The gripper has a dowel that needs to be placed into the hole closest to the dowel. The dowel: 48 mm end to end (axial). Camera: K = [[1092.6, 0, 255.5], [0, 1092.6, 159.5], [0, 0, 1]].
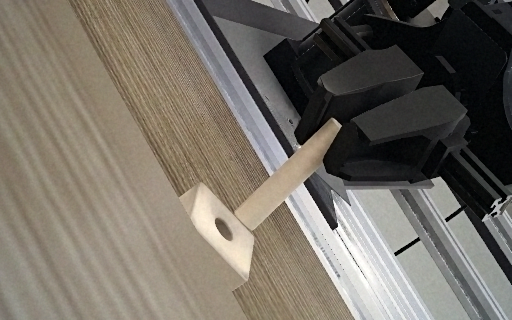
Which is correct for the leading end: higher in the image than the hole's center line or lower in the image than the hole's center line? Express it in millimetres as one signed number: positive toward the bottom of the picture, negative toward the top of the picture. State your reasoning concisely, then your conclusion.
Leading end at x=242, y=221, hole at x=224, y=228
Gap along the axis ≈ 8.1 mm
Pushed straight in, it lands at x=225, y=233
Its miss has a component of 4.7 px toward the bottom of the picture
Scale that way ≈ 2.84 px/mm
Offset = 4.7 / 2.84 = 1.7 mm
Final answer: +1.7

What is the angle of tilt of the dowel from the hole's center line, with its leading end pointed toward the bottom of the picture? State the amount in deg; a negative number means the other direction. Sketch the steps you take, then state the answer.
Leading end at x=242, y=221
30 mm back along its center line: x=304, y=162
If it were straight, that would be at x=308, y=173
The difference has a component of 12.0 px toward the top of the picture
At about 2.93 px/mm, that's 12.0 / 2.93 = 4.1 mm
Its back end leans asin(4.1 / 30) = 8° that way, so its leading end points toward the bottom of the picture
Final answer: +8

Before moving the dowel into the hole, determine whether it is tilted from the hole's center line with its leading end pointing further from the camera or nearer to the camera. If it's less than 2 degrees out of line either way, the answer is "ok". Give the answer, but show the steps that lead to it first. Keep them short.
If it were straight, the dowel would be seen about 67° from end-on
It's seen about 79° from end-on
Its back end leans 79 - 67 = 12° further from the camera, so its leading end points nearer to the camera
Final answer: Nearer
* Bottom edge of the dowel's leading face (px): x=252, y=231
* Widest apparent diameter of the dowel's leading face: 26 px
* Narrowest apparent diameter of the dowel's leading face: 5 px
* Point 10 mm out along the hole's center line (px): x=245, y=213
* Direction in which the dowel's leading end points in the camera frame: [-0.71, 0.69, 0.14]
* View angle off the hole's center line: 66 degrees
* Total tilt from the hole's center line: 14 degrees
